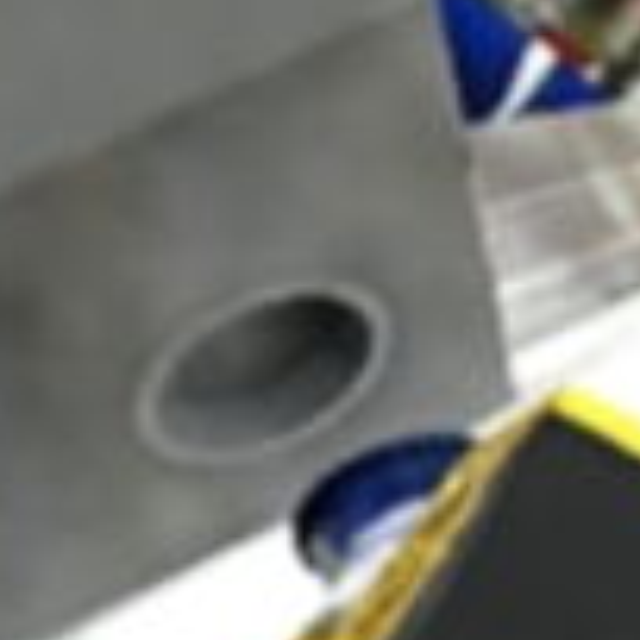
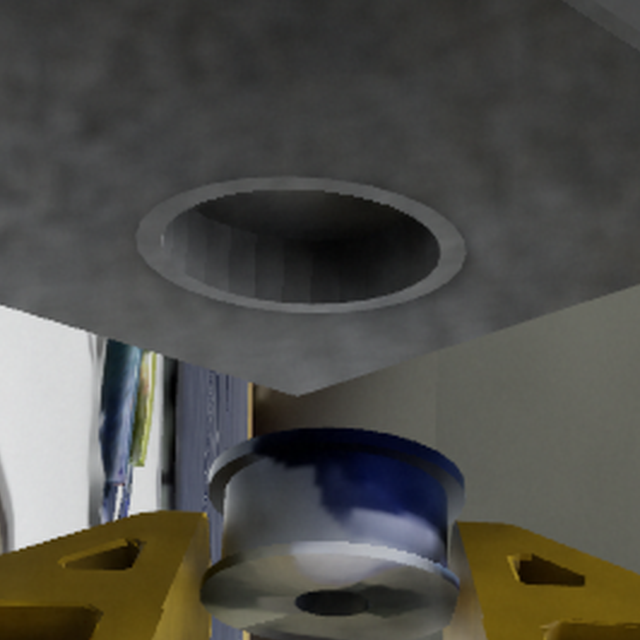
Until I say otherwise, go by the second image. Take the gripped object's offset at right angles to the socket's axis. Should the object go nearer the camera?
Yes
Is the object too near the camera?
No
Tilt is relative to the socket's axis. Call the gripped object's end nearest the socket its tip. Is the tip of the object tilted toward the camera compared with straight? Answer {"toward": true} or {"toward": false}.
{"toward": false}
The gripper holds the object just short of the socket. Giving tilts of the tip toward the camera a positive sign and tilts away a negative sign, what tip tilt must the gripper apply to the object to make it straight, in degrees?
+10°
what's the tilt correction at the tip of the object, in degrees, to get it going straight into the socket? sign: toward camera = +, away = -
+10°
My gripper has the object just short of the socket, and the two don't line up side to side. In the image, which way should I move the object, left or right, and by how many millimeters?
Left, 3.5 mm
